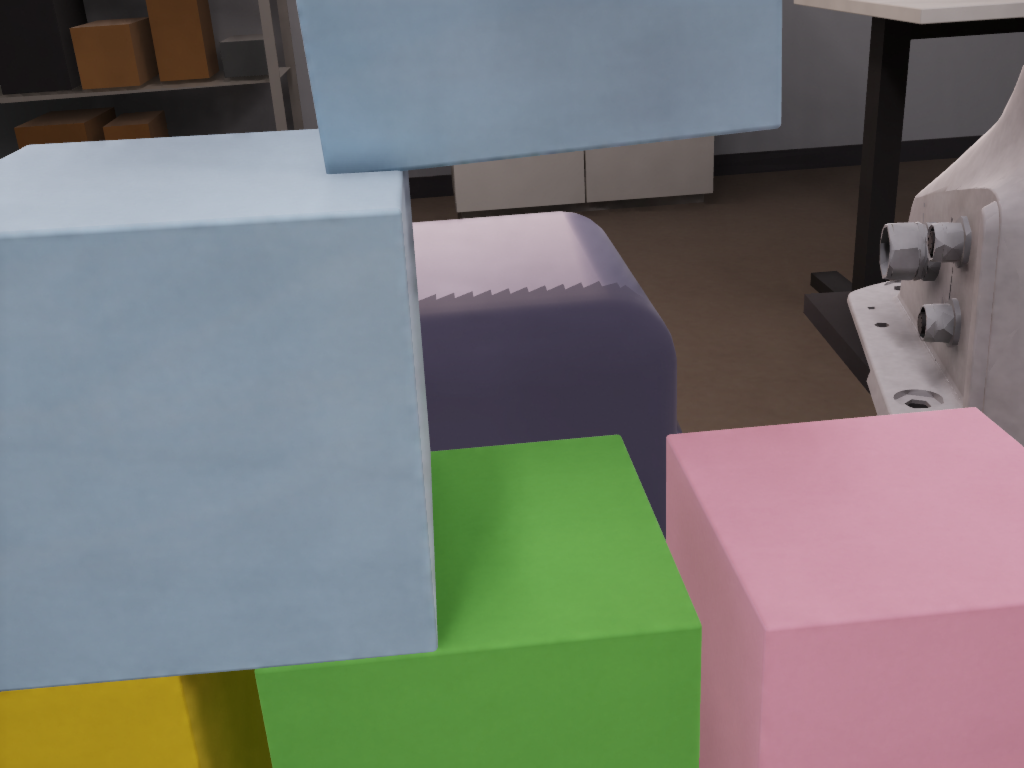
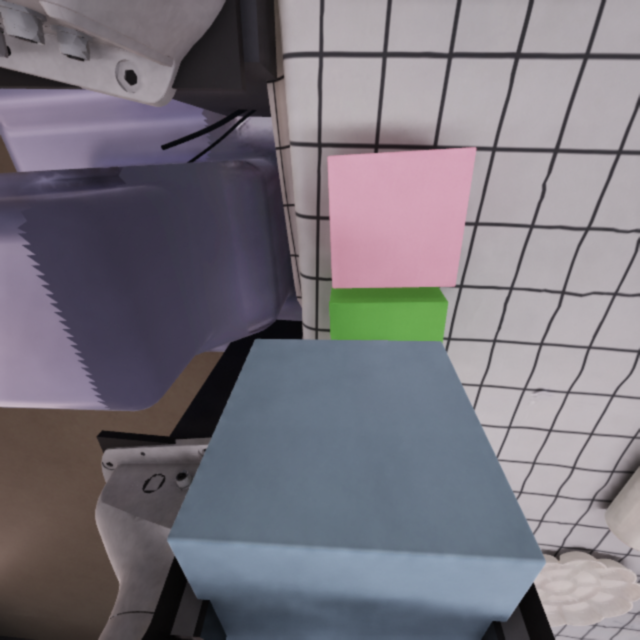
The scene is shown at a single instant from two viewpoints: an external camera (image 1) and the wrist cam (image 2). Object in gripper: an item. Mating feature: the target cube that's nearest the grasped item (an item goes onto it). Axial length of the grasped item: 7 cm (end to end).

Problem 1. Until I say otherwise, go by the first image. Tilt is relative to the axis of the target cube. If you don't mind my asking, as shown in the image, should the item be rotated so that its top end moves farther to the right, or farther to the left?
Its top end should move 2° farther to the right.
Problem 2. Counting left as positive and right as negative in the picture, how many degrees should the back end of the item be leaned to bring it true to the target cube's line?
-2°
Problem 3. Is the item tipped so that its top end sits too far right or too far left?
left
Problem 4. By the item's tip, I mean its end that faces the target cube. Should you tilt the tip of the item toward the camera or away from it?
toward
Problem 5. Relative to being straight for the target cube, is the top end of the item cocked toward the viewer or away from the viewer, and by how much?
Toward the viewer, 2°
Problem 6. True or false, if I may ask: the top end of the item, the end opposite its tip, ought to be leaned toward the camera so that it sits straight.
False
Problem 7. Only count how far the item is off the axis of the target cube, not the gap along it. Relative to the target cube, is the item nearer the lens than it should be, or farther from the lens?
Farther
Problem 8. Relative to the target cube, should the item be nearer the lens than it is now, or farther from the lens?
Nearer
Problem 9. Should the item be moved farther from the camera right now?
No
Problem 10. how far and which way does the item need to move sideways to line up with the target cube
1.6 mm left
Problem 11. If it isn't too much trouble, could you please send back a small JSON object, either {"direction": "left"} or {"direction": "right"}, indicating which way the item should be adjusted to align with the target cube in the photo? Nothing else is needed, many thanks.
{"direction": "left"}
